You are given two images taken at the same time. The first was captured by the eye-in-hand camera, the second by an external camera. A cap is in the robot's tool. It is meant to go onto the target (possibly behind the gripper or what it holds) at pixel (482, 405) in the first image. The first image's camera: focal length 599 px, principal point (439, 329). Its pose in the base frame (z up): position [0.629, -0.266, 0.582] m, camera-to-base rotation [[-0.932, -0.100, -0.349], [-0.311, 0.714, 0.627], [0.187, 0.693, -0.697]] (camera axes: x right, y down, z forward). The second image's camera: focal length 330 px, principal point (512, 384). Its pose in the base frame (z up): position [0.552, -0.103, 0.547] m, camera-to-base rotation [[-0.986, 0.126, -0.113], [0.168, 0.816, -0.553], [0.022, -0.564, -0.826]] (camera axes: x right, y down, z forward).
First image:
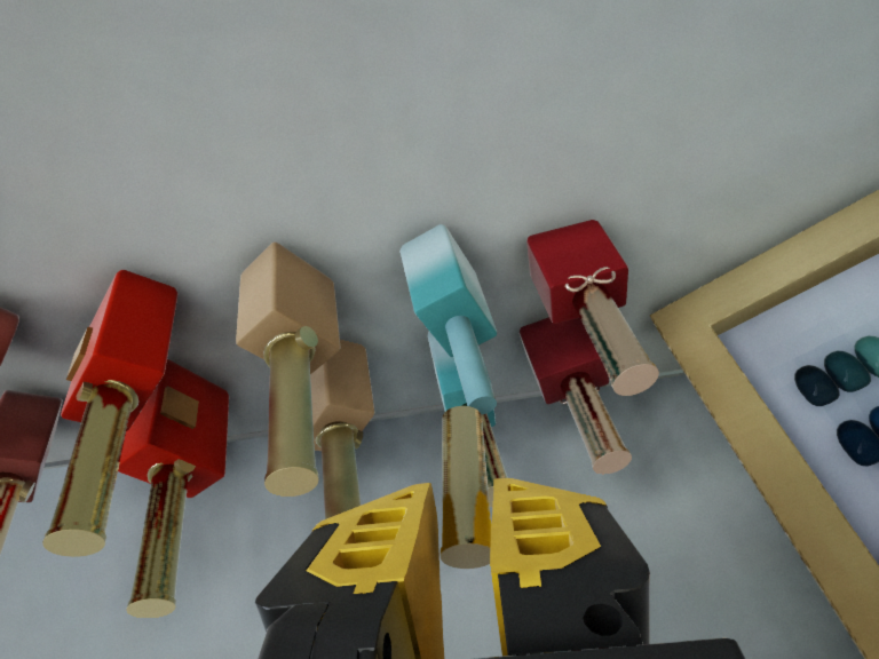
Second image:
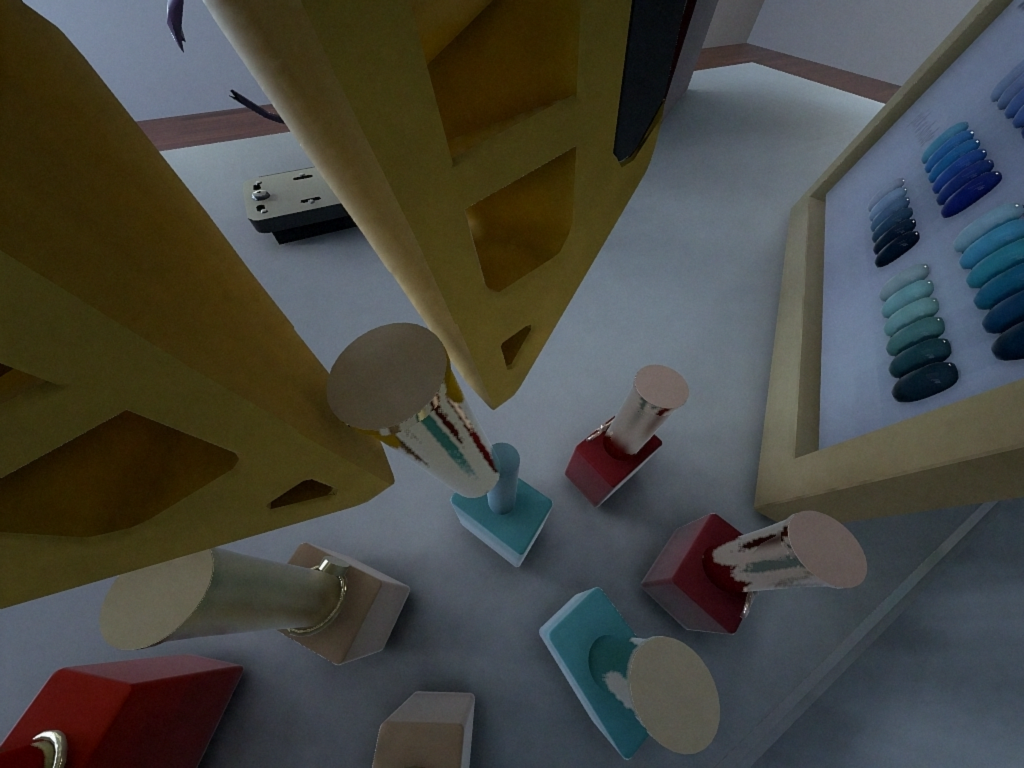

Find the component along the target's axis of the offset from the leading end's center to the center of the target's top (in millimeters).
3 mm

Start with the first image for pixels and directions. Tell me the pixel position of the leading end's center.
(462, 418)

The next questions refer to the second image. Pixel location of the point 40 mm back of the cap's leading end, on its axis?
(403, 390)

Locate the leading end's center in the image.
(474, 470)

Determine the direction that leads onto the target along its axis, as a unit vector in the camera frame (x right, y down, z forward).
[-0.02, 0.56, 0.83]

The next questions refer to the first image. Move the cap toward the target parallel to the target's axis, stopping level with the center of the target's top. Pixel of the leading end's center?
(459, 410)

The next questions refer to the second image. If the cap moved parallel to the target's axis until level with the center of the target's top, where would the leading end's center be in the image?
(475, 474)

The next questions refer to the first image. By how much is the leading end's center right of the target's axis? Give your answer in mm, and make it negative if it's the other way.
-7

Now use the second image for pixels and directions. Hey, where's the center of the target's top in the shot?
(501, 459)

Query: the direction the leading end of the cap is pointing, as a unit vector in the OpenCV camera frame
[0.13, 0.49, 0.86]

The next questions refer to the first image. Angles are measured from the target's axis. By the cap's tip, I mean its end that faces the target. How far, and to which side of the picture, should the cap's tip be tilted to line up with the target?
10.0° to the left

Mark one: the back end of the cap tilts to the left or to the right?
left

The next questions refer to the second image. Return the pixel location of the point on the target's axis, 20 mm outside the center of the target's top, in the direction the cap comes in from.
(501, 422)

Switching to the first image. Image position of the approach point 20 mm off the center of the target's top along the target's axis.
(498, 458)

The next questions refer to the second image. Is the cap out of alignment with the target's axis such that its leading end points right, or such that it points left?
Right
